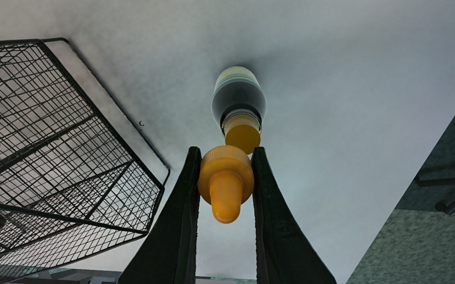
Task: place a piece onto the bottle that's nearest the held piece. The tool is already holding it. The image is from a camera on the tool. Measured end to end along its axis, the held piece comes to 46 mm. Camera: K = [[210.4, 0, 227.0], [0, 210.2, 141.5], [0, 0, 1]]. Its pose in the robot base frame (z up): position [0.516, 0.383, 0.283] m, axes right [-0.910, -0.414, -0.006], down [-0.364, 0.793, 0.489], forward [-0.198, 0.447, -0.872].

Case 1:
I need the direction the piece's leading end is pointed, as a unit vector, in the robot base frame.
[-0.07, 0.21, -0.98]
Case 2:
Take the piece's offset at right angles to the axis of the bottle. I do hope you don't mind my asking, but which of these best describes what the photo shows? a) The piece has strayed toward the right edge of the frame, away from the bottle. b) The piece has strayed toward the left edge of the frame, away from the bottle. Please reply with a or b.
b
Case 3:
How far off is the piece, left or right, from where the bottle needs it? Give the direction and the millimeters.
11.9 mm left
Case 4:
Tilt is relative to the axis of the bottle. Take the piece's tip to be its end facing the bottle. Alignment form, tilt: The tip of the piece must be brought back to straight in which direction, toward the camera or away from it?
The tip must be brought back 13° toward the camera.
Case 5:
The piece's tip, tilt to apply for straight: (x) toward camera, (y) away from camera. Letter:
x
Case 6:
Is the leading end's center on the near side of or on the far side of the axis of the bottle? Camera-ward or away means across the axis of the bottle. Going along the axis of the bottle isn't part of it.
Far side
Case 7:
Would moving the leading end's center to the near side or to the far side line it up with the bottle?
Near side
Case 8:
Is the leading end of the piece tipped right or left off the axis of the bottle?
Left
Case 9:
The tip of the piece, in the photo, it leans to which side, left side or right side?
left
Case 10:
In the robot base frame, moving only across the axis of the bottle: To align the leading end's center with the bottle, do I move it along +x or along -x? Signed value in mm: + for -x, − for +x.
8.8
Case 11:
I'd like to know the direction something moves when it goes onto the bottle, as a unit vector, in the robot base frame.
[0.00, 0.00, -1.00]
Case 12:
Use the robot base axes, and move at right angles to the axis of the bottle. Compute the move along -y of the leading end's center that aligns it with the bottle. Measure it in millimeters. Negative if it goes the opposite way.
8.9
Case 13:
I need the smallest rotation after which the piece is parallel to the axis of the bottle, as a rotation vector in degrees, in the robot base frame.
[-12, -4, 0]
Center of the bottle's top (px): (242, 140)
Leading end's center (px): (225, 169)
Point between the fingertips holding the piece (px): (226, 154)
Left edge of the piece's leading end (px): (199, 171)
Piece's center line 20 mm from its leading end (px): (226, 185)
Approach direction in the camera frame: [0.01, -0.49, 0.87]
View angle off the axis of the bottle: 29°
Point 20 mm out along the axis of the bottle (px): (244, 156)
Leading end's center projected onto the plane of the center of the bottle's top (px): (226, 146)
